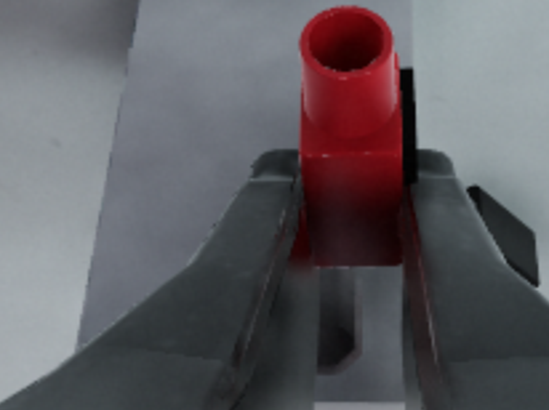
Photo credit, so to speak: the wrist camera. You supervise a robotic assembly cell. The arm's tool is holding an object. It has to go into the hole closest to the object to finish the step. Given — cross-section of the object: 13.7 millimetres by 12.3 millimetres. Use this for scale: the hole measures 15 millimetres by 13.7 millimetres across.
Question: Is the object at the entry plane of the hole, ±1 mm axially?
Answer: no
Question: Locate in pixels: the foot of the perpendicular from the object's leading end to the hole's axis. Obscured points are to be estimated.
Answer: x=293, y=231
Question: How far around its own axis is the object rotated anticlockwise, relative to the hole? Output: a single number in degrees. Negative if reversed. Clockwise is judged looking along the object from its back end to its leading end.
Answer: 1
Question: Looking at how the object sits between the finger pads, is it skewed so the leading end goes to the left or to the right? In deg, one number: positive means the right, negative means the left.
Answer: 0
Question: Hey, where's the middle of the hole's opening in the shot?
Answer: x=302, y=310
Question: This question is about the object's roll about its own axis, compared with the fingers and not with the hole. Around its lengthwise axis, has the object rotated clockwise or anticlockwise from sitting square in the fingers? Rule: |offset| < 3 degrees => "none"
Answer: none
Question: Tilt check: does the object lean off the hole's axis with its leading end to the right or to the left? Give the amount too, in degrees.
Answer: 1 degree right
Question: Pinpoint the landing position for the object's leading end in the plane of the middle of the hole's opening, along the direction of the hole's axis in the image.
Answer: x=366, y=295
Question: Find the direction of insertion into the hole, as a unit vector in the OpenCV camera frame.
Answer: [0.01, 0.67, 0.74]
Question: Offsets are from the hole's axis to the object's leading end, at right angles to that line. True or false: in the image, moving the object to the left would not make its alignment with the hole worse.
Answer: True
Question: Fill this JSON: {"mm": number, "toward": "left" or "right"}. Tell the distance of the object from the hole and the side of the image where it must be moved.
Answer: {"mm": 8, "toward": "left"}
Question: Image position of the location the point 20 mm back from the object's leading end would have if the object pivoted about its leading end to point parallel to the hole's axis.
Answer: x=361, y=116
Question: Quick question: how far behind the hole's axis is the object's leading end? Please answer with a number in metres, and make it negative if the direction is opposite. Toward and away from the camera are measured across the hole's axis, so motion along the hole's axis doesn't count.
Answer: 0.002
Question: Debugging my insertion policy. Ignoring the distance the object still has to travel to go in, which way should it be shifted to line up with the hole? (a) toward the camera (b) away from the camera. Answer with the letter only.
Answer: a
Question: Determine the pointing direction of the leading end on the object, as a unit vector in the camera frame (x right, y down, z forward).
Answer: [0.03, 0.66, 0.75]
